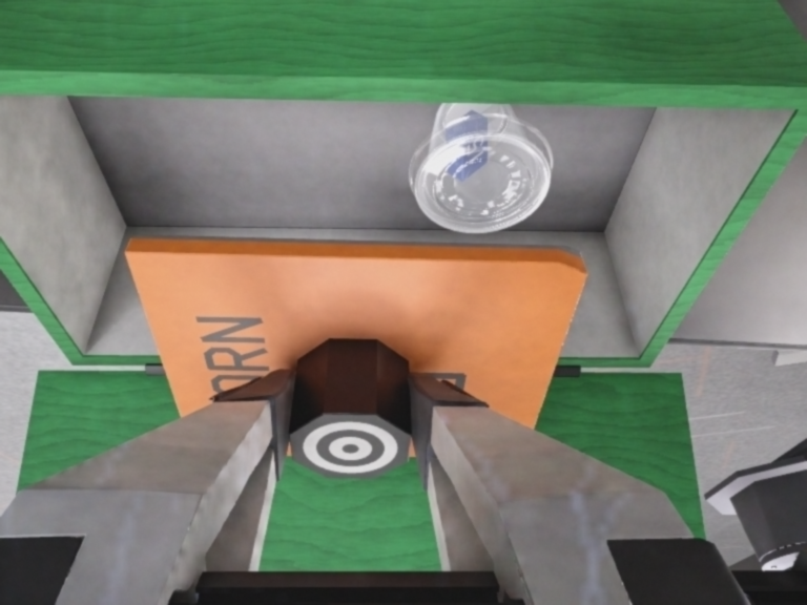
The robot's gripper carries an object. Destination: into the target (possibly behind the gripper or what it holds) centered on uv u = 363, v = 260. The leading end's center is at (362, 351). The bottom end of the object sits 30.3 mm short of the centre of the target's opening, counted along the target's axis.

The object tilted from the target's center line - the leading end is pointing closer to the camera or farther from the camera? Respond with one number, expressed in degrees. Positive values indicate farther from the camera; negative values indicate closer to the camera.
8
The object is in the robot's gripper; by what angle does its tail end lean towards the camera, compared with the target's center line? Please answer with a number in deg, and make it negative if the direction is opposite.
8
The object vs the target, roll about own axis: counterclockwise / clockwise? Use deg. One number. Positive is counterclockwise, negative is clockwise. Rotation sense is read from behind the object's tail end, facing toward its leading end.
-1
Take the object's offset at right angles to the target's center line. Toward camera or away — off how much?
2 mm away from the camera.
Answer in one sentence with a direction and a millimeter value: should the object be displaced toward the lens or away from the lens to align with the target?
It should be displaced 2 mm toward the lens.
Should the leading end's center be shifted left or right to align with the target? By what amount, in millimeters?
0 mm
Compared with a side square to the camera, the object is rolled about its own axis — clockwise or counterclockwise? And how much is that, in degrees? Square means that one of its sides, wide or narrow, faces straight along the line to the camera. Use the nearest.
counterclockwise, 1°
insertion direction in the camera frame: [-0.02, -0.80, 0.60]
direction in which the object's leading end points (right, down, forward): [-0.02, -0.71, 0.70]
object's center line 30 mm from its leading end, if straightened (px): (359, 457)
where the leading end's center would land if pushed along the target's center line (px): (364, 264)
